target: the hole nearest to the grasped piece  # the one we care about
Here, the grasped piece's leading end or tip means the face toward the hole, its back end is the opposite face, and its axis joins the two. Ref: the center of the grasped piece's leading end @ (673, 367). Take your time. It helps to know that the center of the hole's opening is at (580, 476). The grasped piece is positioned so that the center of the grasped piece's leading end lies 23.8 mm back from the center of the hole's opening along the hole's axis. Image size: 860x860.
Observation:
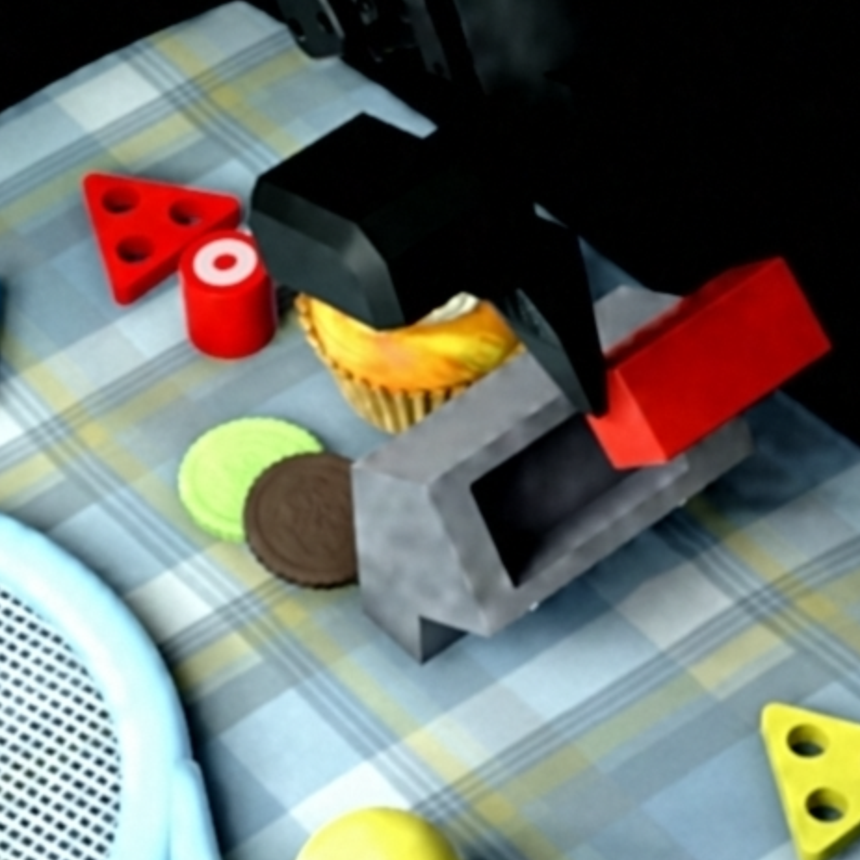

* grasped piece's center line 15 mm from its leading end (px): (699, 362)
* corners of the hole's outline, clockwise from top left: (467, 485), (646, 363), (689, 468), (514, 590)
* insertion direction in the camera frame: [-0.53, -0.15, 0.84]
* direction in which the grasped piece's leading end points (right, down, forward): [-0.40, 0.03, 0.92]
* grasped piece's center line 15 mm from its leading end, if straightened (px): (706, 373)
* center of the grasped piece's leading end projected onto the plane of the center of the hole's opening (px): (622, 356)
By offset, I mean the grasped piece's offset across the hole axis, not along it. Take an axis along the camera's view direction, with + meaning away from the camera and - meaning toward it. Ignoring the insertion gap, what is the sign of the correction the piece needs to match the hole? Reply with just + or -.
-
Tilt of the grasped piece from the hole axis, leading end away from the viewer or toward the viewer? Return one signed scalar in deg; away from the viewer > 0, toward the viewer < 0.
10
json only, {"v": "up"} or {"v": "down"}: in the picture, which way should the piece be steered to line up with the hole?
{"v": "down"}
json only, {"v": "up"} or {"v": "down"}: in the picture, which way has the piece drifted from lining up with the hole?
{"v": "up"}
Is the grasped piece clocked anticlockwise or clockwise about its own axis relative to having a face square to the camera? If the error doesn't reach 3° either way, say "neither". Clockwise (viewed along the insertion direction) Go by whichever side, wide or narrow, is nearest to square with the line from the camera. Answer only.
anticlockwise
